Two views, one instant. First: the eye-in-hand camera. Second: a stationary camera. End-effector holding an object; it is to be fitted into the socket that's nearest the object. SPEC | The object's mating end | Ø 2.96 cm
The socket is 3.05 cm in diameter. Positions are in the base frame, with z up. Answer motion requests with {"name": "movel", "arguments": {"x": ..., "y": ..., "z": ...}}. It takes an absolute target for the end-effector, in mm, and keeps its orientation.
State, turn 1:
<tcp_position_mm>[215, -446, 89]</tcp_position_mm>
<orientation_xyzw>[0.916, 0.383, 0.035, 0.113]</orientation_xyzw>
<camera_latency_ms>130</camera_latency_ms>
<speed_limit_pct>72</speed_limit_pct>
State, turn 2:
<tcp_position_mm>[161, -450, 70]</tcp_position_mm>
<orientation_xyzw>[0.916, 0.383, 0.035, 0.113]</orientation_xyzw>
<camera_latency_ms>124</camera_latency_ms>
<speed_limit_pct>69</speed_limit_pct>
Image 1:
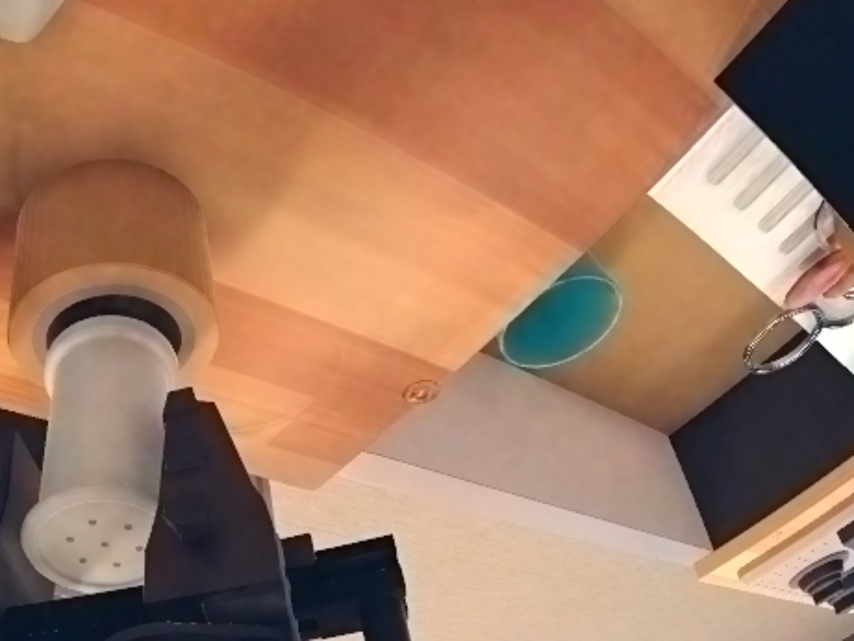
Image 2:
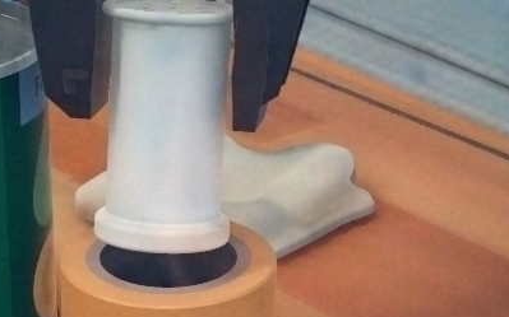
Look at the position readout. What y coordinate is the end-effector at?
-450 mm
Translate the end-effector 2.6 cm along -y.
{"name": "movel", "arguments": {"x": 161, "y": -476, "z": 70}}
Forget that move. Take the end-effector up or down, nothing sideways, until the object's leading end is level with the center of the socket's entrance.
{"name": "movel", "arguments": {"x": 161, "y": -450, "z": 65}}
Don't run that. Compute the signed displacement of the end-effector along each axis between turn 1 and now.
[-54, -4, -19]
